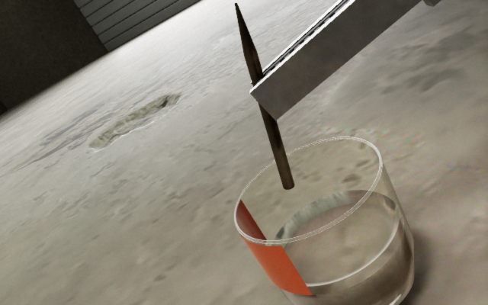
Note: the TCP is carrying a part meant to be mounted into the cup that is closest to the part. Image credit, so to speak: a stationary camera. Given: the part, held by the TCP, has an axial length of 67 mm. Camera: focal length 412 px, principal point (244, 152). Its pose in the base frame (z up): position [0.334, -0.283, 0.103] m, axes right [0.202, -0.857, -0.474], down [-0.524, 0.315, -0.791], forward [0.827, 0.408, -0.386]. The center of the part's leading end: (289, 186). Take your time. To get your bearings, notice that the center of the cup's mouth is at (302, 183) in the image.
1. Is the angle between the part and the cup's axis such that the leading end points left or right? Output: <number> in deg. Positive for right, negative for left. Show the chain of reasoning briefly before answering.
Leading end at (289, 186)
50 mm back along its center line: (251, 56)
If it were straight, that would be at (222, 69)
The difference has a component of 31.7 px right
At about 3.11 px/mm, that's 31.7 / 3.11 = 10.2 mm
Its top leans asin(10.2 / 50) = 12° that way, so its leading end points left
=> -12
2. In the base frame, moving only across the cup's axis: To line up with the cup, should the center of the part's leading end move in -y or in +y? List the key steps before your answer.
Move right ≈ 5.0 mm, along [0.37, -0.93, 0.00]
Move away from the camera ≈ -0.2 mm, along [0.93, 0.37, 0.00]
y: 5.0 × -0.93 + -0.2 × 0.37 = -4.7 mm
=> -y
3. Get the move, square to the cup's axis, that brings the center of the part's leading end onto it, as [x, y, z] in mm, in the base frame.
[1.6, -4.7, 0.0]
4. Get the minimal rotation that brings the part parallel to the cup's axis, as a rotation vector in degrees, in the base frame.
[-11, -5, 0]
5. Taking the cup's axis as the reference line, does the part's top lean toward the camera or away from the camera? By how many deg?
0°
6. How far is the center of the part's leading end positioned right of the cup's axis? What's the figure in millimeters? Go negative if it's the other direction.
-5.0
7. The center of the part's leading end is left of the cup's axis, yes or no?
Yes
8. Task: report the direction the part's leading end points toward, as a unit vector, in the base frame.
[-0.08, 0.19, -0.98]
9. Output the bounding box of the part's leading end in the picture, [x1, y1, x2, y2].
[283, 183, 294, 190]
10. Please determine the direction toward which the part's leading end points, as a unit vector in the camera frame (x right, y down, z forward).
[0.29, 0.88, 0.39]
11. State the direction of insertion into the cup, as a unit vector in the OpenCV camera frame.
[0.47, 0.79, 0.39]
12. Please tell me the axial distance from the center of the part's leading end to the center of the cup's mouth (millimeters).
1.4 mm
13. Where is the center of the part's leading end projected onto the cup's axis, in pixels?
(301, 180)
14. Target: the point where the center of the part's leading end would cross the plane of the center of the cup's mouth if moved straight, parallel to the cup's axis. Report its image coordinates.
(290, 189)
